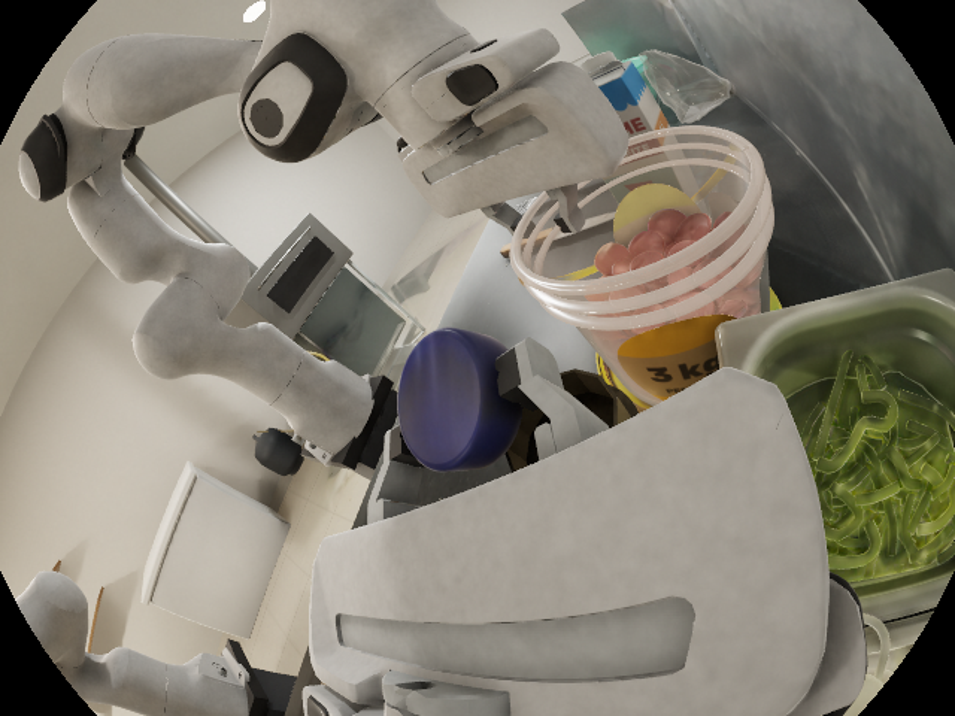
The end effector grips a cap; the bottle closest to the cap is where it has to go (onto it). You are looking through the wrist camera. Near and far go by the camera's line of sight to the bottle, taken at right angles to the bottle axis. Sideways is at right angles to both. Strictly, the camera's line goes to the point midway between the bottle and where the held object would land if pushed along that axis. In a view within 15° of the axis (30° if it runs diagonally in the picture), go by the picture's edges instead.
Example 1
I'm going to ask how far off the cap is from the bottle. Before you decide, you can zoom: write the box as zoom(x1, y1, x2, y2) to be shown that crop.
zoom(380, 260, 680, 560)
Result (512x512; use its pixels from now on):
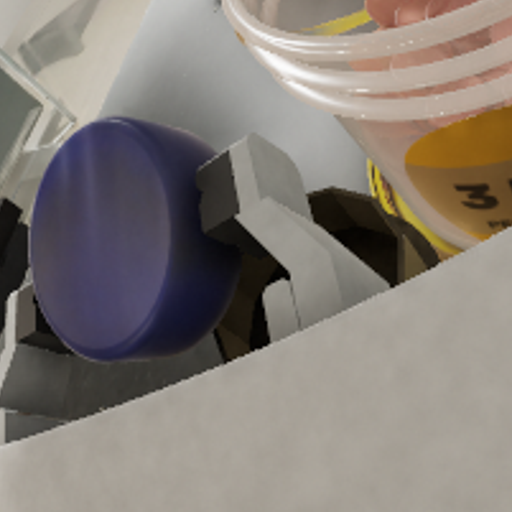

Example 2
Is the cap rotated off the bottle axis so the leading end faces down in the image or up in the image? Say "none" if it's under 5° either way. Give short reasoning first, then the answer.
Leading end at (155, 242)
20 mm back along its center line: (90, 238)
If it were straight, that would be at (100, 197)
The difference has a component of 36.0 px down in the image
At about 4.39 px/mm, that's 36.0 / 4.39 = 8.2 mm
Its rear end leans asin(8.2 / 20) = 24° that way, so its leading end points up in the image
So: Up

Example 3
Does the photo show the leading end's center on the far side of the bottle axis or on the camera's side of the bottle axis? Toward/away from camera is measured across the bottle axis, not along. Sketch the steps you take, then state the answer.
Leading end at (155, 242), bottle at (301, 280)
Gap along the axis ≈ 15.6 mm
Pushed straight on, it lands at (192, 271)
Its miss has a component of 87.7 px away from the camera
Scale that way ≈ 2.9 px/mm
Offset = 87.7 / 2.9 = 30.2 mm
So: Far side

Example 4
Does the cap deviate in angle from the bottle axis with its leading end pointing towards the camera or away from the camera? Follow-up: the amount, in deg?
Away, 14°
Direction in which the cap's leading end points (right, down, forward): [0.71, 0.13, 0.69]
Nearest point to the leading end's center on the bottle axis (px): (266, 247)
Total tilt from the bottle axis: 28°
